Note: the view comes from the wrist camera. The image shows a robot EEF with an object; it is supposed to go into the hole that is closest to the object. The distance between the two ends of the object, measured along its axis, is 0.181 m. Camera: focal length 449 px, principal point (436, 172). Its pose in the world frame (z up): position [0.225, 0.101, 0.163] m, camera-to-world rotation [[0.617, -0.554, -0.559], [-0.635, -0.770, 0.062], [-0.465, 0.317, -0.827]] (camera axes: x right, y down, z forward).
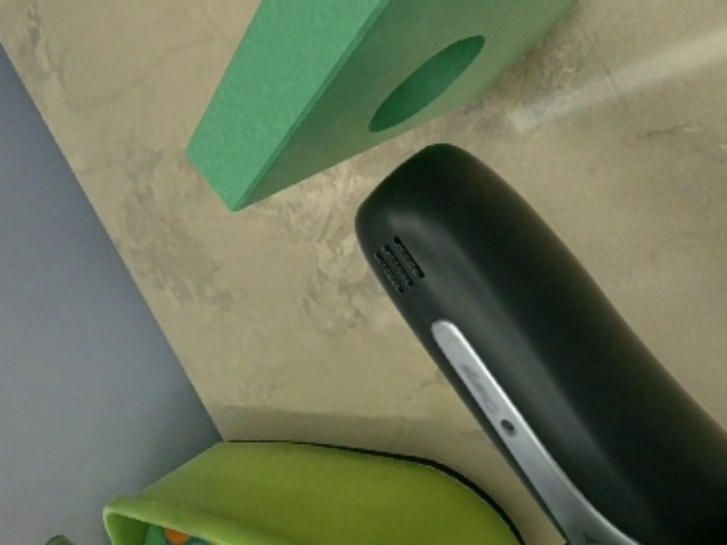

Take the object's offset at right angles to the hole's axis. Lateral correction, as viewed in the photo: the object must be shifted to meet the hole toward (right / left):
Right

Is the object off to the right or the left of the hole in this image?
The left

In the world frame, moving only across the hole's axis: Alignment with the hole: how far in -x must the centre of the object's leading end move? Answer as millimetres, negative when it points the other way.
-9

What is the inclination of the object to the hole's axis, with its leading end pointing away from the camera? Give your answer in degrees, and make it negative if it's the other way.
-1

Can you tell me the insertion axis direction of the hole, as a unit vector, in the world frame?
[0.00, 1.00, 0.00]

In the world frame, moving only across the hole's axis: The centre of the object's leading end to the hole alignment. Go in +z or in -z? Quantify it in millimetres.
-z, 18 mm

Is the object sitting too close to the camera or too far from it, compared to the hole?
Too close

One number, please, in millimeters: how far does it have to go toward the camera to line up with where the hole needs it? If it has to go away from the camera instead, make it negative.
-10 mm

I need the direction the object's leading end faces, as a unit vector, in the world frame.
[-0.02, 1.00, 0.03]

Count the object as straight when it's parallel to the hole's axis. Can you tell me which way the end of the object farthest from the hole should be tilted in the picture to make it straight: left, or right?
Left

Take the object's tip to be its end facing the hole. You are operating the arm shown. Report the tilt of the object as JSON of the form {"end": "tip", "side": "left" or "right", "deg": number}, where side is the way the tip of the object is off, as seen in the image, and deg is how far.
{"end": "tip", "side": "left", "deg": 2}

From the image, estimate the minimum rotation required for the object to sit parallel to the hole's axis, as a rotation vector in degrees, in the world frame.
[-2, 0, -1]

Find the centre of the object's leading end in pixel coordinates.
(393, 172)

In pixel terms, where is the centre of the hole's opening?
(427, 86)

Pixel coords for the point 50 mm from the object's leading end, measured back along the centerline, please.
(558, 362)

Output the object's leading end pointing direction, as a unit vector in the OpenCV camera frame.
[-0.66, -0.75, 0.05]

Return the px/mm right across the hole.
4.4

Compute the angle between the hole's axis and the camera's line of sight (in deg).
77 degrees

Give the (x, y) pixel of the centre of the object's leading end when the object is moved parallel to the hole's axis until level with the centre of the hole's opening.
(358, 129)

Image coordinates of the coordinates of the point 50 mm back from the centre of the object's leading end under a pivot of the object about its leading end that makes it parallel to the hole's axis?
(553, 368)
